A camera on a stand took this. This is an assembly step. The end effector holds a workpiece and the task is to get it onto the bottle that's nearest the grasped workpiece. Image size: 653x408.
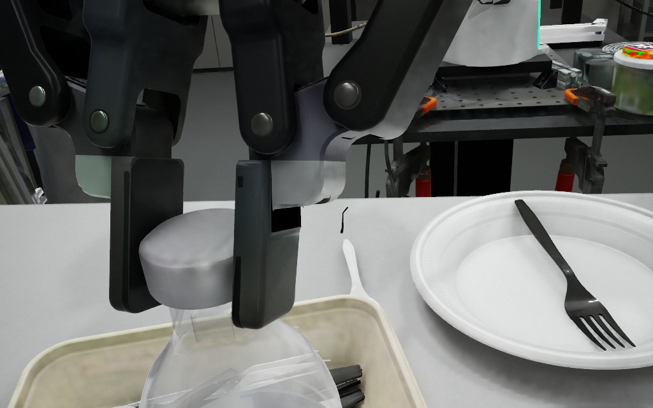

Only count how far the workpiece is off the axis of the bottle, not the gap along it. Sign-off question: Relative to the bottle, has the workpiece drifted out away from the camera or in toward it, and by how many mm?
In toward the camera, 1.8 mm
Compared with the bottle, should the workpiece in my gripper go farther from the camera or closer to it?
It should go farther from the camera.
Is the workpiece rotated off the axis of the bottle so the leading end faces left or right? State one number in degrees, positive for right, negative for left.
0
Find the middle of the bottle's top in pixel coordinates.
[215, 287]
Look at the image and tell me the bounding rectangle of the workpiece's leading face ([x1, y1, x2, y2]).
[149, 245, 267, 312]
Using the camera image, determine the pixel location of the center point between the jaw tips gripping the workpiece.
[203, 310]
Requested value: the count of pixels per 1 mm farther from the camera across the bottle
2.2
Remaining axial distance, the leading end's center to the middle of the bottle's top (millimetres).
5.1 mm
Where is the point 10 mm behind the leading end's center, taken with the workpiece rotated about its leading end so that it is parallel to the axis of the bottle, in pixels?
[202, 241]
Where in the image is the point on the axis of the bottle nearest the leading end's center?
[211, 271]
